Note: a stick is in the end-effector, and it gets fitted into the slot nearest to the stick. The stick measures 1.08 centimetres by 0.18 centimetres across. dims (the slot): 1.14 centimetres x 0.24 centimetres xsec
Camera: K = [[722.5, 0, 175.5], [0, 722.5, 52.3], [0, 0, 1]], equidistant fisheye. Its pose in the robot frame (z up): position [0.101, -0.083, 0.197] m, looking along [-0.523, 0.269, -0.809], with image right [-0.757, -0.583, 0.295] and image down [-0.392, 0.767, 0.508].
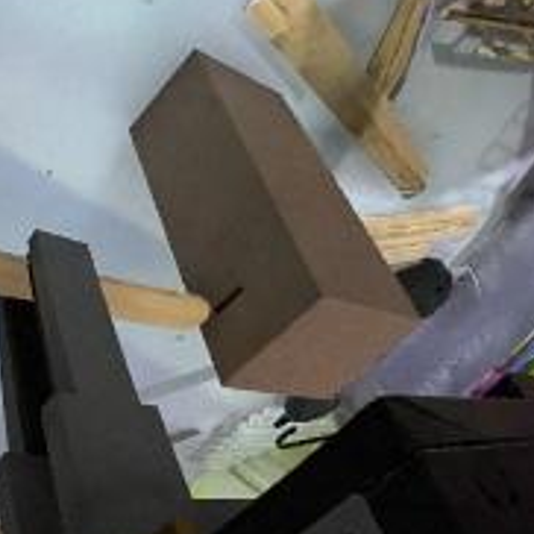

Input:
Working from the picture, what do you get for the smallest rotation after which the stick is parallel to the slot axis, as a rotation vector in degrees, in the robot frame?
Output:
[0, 0, -4]
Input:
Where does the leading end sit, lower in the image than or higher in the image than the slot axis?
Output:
Lower
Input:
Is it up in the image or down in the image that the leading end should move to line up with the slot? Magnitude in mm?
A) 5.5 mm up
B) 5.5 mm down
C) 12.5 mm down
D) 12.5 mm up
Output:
A
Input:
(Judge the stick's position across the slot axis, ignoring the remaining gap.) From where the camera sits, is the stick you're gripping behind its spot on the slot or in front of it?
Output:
Behind
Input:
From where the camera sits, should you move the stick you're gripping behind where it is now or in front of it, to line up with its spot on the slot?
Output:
In front
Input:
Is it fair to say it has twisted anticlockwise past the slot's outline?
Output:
Yes
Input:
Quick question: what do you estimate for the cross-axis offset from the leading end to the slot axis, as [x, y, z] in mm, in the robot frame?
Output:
[0.0, -6.7, -0.6]
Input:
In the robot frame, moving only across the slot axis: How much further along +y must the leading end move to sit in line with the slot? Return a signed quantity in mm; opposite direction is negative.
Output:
-6.7
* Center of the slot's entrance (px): (228, 300)
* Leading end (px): (206, 316)
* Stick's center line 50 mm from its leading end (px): (35, 282)
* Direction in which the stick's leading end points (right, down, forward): [0.79, 0.35, 0.50]
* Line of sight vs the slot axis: 47°
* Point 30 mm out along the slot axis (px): (137, 276)
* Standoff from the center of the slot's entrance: 2.7 mm
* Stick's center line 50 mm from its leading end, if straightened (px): (42, 274)
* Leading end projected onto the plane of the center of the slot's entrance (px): (213, 318)
